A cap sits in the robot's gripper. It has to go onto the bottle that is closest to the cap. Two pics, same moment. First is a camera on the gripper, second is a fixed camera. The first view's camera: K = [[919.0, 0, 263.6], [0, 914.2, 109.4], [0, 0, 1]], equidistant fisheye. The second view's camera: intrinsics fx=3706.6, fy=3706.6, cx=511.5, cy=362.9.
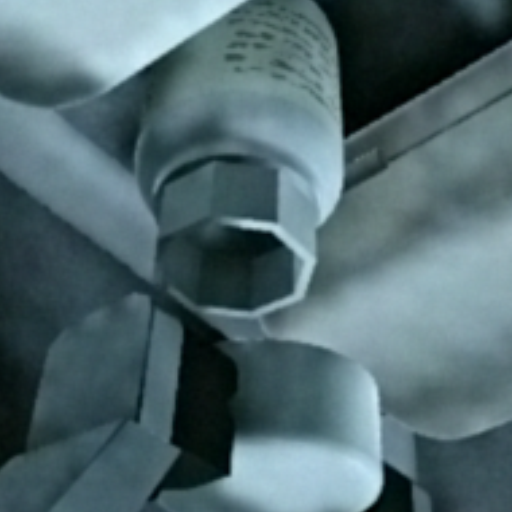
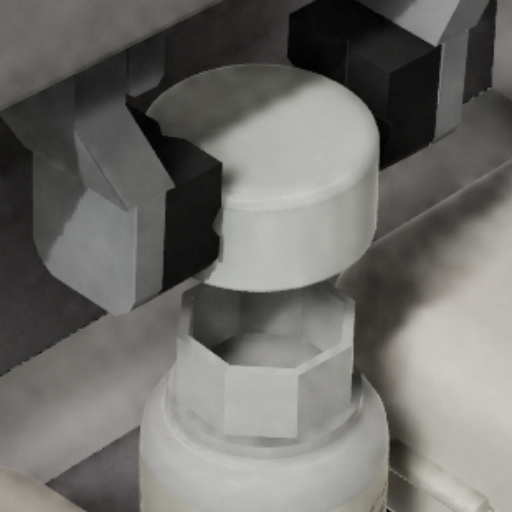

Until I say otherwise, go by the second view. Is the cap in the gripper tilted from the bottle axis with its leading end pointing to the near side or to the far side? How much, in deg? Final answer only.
0.1 degrees to the far side
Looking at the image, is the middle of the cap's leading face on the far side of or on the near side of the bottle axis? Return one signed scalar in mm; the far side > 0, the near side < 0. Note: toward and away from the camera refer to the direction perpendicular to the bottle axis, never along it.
-5.4
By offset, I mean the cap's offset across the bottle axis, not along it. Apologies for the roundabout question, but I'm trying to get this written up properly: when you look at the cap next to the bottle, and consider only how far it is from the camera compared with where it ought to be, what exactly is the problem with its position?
It's too close to the camera
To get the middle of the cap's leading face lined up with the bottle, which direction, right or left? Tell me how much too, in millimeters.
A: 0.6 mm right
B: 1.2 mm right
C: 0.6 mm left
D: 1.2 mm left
B
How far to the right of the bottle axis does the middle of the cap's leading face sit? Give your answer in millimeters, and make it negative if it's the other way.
-1.2
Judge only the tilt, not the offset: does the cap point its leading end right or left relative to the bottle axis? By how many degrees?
0.3 degrees right
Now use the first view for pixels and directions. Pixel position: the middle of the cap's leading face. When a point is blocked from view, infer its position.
[265, 397]
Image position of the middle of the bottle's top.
[232, 270]
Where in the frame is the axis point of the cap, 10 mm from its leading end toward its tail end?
[263, 464]
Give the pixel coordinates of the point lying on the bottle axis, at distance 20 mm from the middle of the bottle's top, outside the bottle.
[225, 388]
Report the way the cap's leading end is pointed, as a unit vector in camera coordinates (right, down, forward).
[0.02, -0.67, 0.74]
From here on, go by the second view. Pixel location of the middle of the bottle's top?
[266, 318]
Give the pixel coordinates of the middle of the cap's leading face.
[259, 220]
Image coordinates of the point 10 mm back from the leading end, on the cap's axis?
[259, 156]
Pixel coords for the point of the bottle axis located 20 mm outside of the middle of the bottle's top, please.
[269, 195]
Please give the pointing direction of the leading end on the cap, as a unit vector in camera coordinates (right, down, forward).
[-0.05, 0.77, 0.63]
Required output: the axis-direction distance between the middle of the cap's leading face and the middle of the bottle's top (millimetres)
20.1
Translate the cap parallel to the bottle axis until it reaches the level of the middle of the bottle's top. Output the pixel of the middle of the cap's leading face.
[256, 344]
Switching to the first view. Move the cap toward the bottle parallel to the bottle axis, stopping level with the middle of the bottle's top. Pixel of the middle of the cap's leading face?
[268, 278]
